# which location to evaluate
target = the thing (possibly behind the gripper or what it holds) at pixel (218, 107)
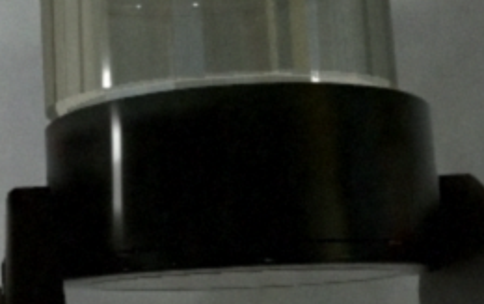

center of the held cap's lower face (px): (233, 123)
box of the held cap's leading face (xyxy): [44, 81, 431, 155]
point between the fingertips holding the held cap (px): (235, 239)
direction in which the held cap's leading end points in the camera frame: [-0.03, -0.98, 0.21]
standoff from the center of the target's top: 3.0 mm
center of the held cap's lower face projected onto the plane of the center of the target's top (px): (232, 103)
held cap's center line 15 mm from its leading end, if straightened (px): (241, 228)

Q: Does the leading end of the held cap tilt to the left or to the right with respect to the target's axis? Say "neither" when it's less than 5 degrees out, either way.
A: neither

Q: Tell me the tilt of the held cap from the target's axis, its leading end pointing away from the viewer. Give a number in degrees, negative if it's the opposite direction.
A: 2
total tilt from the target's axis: 2 degrees
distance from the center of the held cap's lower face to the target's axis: 2.9 mm
